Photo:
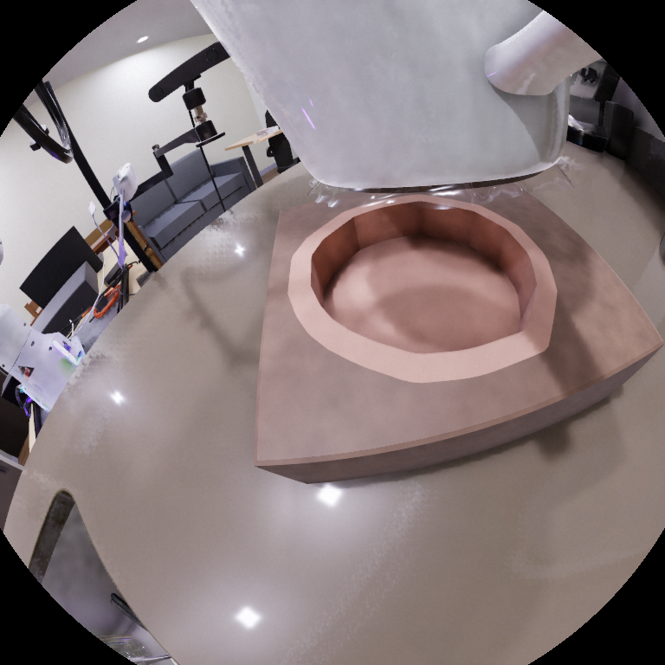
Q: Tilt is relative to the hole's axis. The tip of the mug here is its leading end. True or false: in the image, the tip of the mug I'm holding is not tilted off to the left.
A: True
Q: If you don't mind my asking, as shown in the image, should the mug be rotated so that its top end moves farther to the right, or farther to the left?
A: Its top end should move 8° farther to the right.
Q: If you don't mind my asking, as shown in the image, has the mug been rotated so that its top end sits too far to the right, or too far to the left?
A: Its top end sits 8° too far to the left.
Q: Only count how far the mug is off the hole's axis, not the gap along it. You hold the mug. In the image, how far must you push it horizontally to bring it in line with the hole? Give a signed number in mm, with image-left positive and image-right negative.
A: +4 mm
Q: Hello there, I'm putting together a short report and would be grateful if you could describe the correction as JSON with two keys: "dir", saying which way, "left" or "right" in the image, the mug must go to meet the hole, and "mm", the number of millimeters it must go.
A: {"dir": "left", "mm": 4}
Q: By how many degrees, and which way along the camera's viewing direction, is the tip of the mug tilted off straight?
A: 2° toward the camera
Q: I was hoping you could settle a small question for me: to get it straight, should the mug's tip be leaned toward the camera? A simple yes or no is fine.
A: No
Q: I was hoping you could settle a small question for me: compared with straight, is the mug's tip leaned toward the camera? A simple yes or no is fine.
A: Yes
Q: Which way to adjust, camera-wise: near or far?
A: Near.
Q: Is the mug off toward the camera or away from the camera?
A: away from the camera
